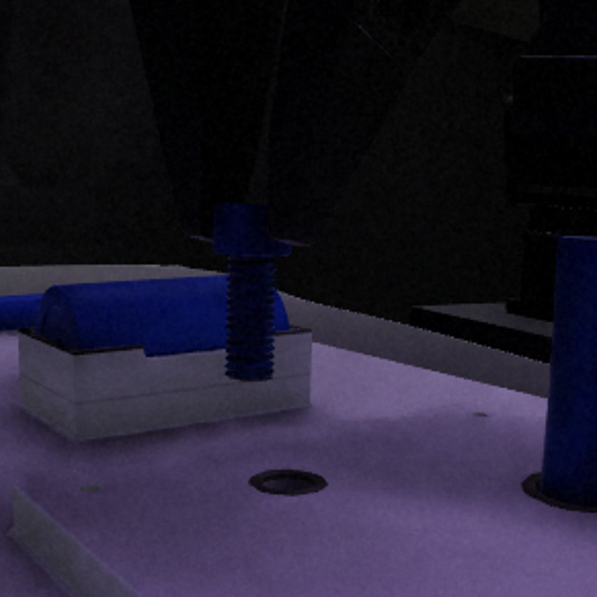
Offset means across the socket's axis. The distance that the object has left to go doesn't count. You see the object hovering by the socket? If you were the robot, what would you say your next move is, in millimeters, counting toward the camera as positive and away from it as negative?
+7 mm

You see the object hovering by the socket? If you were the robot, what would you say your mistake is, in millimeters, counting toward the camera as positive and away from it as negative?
-7 mm

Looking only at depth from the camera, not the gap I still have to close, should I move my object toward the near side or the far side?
Toward the near side.

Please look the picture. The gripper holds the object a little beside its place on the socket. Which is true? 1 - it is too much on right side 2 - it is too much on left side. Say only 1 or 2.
2

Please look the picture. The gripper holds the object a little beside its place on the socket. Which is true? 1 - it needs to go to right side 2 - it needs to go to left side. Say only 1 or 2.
1

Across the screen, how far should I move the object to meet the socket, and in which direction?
7 mm to the right
